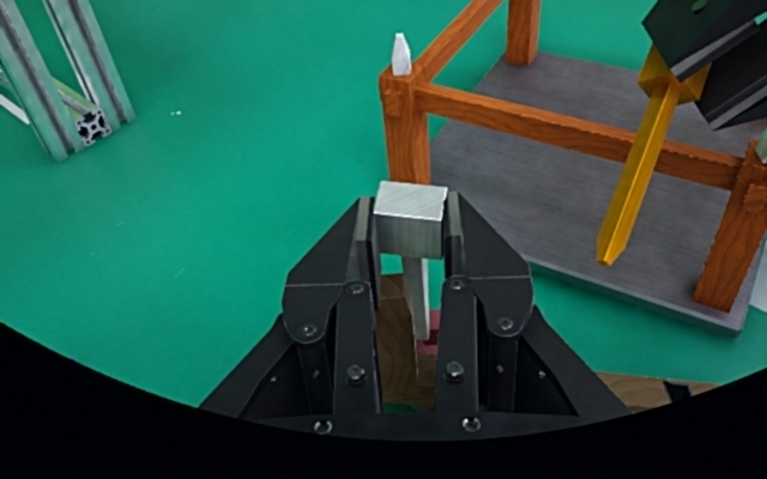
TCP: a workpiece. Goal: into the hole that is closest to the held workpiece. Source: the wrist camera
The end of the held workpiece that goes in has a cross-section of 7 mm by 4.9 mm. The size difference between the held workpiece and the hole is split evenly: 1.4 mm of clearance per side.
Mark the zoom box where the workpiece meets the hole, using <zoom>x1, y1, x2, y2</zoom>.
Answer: <zoom>360, 280, 480, 400</zoom>
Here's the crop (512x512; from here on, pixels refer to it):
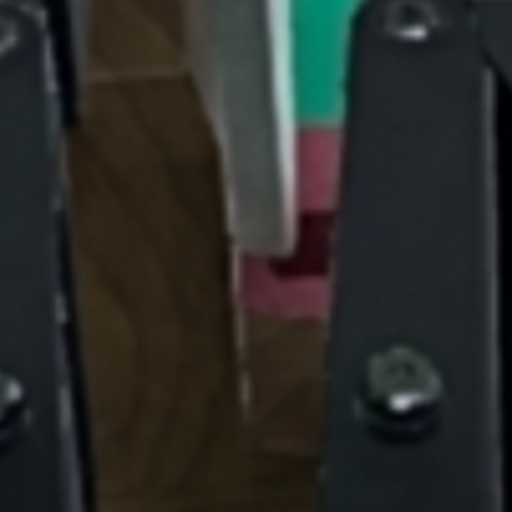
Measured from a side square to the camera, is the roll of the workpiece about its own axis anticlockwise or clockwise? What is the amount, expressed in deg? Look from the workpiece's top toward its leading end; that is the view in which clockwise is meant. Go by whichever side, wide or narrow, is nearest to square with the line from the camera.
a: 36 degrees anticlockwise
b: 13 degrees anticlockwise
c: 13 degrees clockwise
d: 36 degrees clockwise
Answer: c
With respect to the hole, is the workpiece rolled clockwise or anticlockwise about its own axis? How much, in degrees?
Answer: 12 degrees clockwise
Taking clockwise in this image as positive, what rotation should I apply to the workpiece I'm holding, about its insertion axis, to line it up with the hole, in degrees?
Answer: -12°
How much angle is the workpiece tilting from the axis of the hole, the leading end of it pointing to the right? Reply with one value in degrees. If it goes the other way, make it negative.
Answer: 0
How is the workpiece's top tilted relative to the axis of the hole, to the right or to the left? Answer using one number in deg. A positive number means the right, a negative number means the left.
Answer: 0
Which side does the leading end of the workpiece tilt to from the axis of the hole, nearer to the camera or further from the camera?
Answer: Further
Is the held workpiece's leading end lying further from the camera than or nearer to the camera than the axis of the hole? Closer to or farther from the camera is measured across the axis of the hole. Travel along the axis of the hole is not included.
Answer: Nearer
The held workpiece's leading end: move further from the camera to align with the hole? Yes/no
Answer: Yes
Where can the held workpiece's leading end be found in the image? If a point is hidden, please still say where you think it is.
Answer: (256, 242)
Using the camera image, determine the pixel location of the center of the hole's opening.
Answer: (318, 244)
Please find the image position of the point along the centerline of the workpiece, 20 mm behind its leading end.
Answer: (248, 135)
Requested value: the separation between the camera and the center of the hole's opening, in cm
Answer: 27.7 cm
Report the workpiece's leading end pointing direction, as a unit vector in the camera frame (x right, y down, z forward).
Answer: [0.08, 0.57, 0.81]
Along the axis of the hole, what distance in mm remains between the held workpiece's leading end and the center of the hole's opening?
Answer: 7.9 mm
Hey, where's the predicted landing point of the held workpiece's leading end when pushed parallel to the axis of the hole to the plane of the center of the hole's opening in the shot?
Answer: (260, 292)
